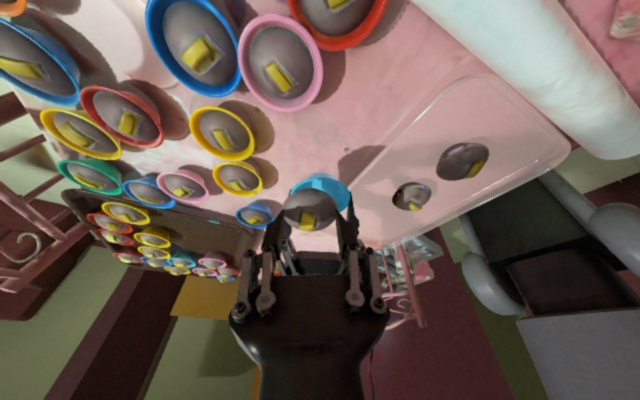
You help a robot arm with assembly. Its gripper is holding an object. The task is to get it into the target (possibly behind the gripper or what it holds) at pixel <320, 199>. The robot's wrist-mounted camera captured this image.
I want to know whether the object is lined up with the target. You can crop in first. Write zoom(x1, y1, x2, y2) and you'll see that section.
zoom(240, 110, 370, 240)
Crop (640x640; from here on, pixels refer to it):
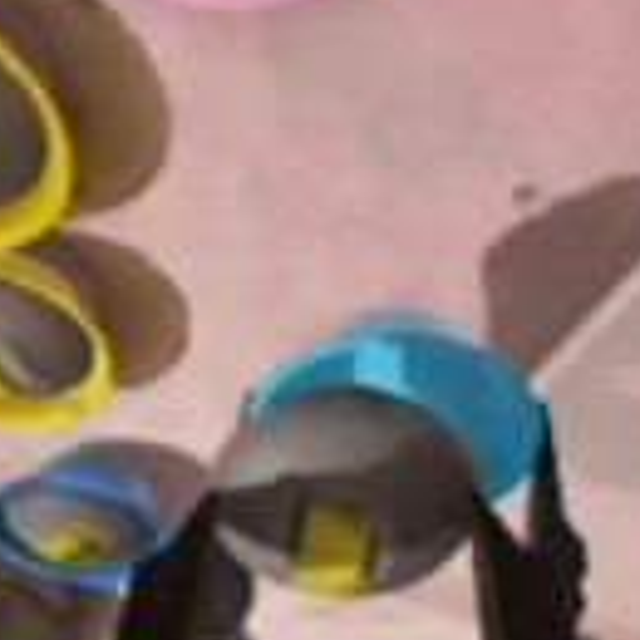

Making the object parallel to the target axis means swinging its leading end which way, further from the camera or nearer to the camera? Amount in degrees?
nearer, 13 degrees

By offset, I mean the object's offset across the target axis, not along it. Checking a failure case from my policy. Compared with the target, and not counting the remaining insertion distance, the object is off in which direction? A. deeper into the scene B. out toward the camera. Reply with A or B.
B

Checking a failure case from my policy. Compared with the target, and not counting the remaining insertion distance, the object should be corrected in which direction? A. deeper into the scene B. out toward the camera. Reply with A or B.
A

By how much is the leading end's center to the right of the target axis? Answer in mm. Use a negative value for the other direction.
-12.0

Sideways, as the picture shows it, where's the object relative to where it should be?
Too far left

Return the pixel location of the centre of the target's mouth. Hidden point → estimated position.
(394, 442)

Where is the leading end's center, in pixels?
(346, 450)

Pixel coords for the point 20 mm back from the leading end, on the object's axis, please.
(346, 506)

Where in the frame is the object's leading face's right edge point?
(432, 452)

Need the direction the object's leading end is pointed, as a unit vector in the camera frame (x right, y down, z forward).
[-0.04, -0.63, 0.78]

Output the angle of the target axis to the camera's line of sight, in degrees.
51 degrees

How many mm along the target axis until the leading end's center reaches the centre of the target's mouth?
9.3 mm

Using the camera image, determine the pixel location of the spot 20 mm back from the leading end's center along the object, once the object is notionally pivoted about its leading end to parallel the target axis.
(341, 519)
